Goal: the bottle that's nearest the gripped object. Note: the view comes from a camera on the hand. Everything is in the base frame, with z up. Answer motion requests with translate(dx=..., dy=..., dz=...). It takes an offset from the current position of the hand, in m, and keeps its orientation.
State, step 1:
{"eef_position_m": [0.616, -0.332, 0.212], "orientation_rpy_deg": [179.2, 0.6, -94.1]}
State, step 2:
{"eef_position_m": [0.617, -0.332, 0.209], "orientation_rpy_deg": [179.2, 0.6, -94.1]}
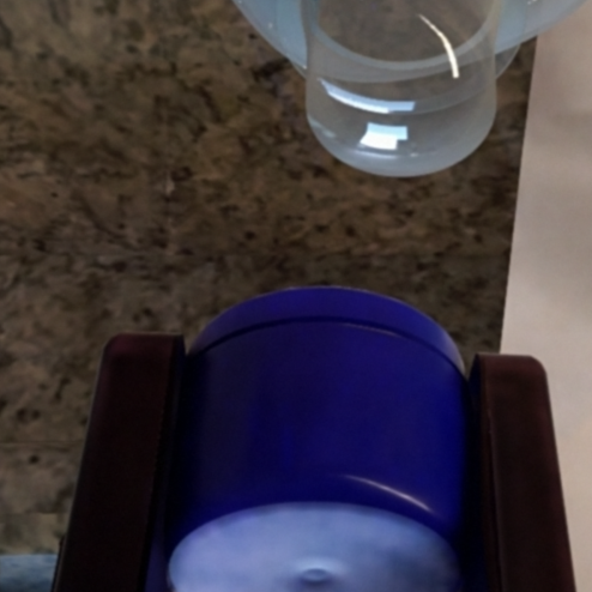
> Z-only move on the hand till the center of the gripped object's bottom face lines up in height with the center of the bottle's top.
translate(dx=0.000, dy=0.000, dz=-0.031)
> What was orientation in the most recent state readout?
[179.2, 0.6, -94.1]
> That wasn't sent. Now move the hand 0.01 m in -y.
translate(dx=0.000, dy=-0.010, dz=0.000)
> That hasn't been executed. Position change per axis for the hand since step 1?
[0.001, 0.000, -0.003]
